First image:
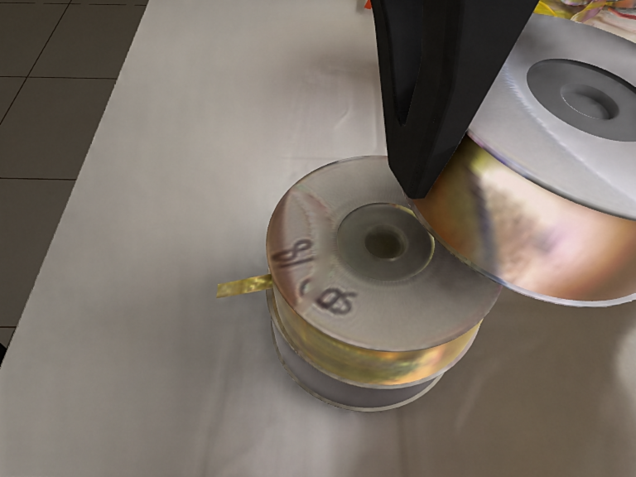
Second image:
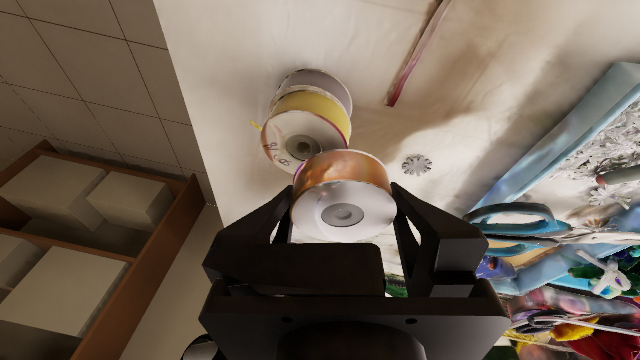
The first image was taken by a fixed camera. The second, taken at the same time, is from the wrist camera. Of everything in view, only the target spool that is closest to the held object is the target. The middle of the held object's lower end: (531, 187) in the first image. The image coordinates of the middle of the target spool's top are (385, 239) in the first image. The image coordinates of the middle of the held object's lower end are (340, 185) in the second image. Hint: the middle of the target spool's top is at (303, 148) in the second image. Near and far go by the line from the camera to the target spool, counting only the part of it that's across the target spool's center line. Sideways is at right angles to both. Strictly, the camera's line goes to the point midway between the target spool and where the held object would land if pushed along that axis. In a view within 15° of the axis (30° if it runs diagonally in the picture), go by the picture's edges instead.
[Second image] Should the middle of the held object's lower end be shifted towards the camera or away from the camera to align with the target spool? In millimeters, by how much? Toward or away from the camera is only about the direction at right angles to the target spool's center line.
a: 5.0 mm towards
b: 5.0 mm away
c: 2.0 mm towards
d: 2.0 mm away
c
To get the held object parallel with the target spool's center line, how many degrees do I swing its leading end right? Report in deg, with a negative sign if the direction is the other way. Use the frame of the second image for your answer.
9
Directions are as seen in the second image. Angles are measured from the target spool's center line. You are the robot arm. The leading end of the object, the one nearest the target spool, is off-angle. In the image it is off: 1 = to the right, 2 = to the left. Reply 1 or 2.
2
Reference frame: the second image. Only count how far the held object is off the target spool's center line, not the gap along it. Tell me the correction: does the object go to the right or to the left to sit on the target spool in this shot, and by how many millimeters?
To the left, 33.0 millimeters
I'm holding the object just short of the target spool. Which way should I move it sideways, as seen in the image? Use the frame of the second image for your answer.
Left.
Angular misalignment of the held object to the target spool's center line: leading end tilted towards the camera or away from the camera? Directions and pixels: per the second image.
Away
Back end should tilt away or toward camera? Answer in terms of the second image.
away
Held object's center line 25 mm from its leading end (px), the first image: (588, 103)
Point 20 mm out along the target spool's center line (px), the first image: (394, 193)
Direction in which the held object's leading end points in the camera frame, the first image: [-0.16, 0.63, 0.76]
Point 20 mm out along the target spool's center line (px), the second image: (297, 167)
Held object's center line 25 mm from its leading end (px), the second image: (342, 213)
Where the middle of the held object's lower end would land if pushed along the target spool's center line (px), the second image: (344, 159)
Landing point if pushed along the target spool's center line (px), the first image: (501, 248)
